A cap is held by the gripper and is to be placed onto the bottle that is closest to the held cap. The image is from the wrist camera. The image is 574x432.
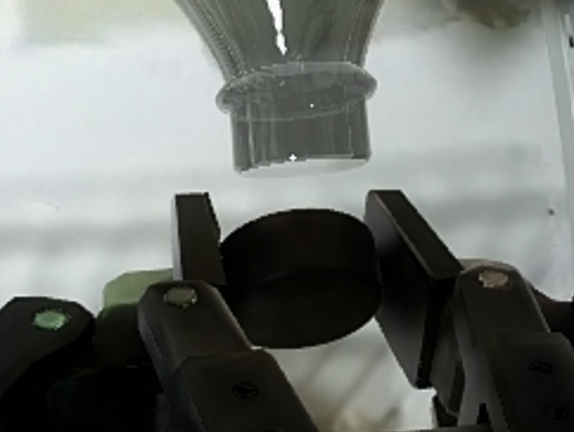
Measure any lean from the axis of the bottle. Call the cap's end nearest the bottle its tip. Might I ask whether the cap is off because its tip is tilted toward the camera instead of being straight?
No

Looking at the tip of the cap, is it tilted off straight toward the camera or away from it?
Away

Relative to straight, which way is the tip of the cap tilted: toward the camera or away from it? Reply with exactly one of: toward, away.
away

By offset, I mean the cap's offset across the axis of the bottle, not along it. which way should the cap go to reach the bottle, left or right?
right

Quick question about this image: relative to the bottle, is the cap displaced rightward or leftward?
It's displaced leftward.

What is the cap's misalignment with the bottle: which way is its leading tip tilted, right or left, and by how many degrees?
Left, 4 degrees

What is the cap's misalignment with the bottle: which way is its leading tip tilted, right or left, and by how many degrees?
Left, 4 degrees
